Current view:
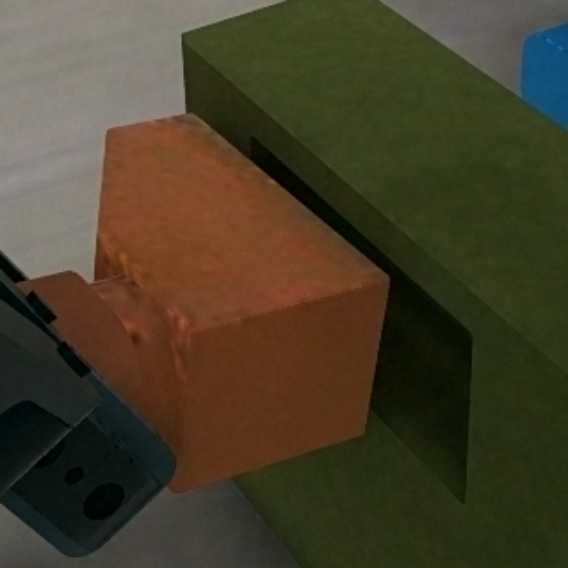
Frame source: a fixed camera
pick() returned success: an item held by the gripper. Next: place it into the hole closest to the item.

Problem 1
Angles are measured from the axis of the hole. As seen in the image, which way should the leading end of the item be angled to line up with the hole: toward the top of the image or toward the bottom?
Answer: top
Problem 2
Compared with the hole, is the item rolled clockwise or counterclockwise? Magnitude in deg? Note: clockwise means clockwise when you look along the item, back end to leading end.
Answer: 0 deg
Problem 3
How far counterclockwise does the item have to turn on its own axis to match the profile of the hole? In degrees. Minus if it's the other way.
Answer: 0
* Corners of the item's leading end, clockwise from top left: [193, 110], [394, 276], [366, 436], [179, 253]
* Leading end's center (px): [275, 263]
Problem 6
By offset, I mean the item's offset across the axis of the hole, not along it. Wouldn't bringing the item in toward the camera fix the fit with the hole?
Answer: Yes
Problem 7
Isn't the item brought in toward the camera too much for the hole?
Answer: No
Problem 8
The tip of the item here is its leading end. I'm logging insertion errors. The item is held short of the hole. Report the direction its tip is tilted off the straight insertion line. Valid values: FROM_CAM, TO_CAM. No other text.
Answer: FROM_CAM
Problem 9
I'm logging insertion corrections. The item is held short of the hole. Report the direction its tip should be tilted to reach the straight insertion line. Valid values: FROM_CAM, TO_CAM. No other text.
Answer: TO_CAM
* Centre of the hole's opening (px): [350, 308]
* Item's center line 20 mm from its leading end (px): [178, 288]
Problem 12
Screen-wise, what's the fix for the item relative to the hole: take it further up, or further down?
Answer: Take it further down on the screen.
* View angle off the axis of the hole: 65 deg
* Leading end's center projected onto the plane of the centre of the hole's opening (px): [298, 254]
